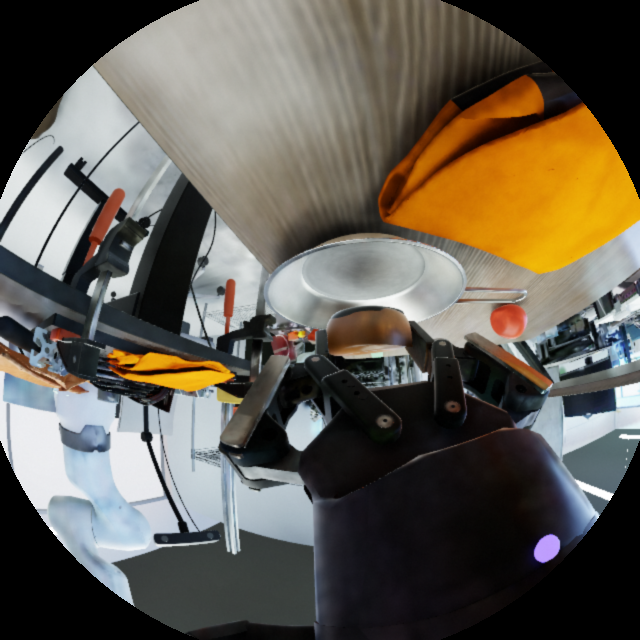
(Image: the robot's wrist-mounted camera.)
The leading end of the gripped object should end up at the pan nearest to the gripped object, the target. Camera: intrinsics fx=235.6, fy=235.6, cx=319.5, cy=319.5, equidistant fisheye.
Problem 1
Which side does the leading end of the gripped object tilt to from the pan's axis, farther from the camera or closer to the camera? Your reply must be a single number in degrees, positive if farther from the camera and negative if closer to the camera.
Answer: -7.9
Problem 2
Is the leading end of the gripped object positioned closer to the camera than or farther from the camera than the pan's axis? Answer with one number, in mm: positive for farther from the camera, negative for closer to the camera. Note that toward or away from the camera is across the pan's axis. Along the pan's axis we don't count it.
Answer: 9.5
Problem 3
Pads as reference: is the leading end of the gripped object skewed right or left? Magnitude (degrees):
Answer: right, 2.2°
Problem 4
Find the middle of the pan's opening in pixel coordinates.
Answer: (366, 302)
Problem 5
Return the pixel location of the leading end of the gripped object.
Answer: (366, 312)
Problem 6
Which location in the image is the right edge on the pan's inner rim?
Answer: (457, 296)
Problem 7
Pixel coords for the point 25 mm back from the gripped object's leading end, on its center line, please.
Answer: (369, 347)
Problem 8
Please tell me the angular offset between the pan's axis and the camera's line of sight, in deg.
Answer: 66.6°
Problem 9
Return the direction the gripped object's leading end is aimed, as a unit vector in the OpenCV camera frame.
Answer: [-0.05, -0.98, 0.21]
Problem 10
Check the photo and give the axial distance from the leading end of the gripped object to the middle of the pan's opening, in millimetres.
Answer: 3.2 mm
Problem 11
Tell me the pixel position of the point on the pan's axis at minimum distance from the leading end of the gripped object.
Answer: (366, 306)
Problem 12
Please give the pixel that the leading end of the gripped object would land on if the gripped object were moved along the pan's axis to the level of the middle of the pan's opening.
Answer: (366, 307)
